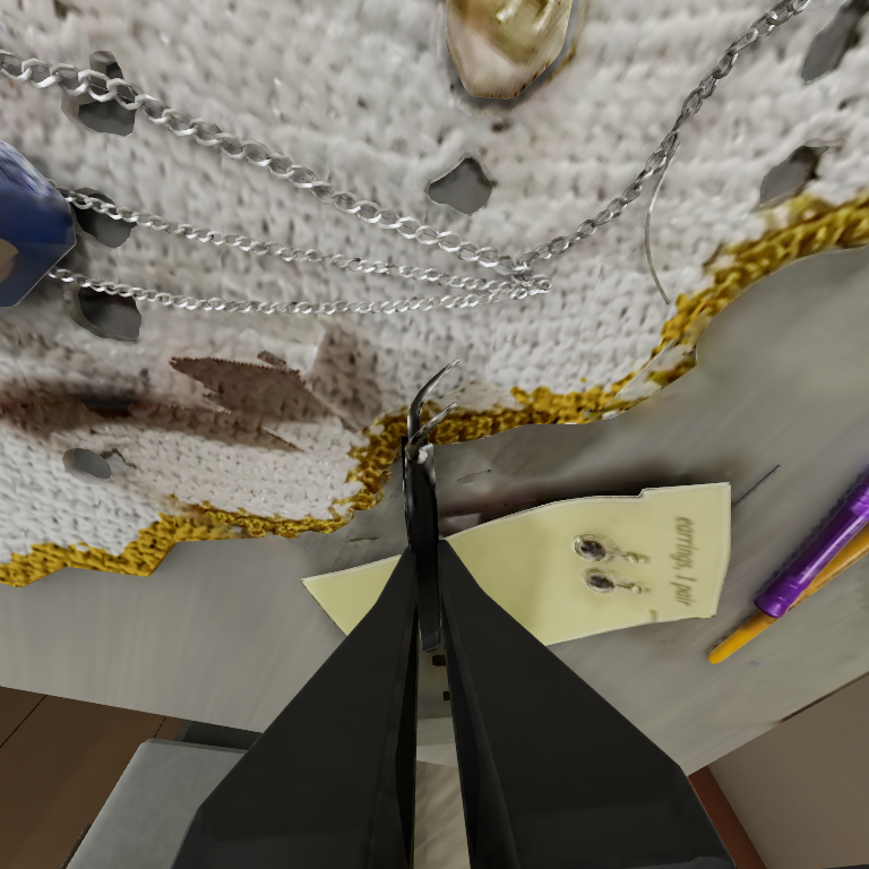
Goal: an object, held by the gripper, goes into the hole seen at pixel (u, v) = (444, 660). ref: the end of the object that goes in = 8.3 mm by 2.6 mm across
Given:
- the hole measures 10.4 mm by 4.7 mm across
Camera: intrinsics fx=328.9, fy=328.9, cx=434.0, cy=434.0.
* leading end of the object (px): [431, 649]
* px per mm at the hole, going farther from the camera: 2.4
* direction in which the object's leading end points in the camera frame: [0.02, 0.83, 0.55]
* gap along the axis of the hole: 11 mm
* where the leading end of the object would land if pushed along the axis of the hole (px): [430, 663]

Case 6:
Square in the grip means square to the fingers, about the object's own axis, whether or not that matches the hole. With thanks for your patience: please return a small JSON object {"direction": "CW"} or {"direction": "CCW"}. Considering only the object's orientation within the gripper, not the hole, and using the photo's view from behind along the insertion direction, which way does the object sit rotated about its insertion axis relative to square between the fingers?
{"direction": "CCW"}

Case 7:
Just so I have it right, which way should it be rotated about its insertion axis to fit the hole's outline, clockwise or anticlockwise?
Clockwise

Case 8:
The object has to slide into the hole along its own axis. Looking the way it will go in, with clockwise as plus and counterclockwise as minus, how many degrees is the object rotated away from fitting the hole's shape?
-10°

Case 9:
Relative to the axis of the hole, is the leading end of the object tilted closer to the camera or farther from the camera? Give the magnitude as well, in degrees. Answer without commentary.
7 degrees farther

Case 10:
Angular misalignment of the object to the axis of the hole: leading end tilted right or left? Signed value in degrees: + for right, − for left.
3

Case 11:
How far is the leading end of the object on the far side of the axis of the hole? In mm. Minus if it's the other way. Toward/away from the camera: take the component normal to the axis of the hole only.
-2

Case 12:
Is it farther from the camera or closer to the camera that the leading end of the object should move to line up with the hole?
farther
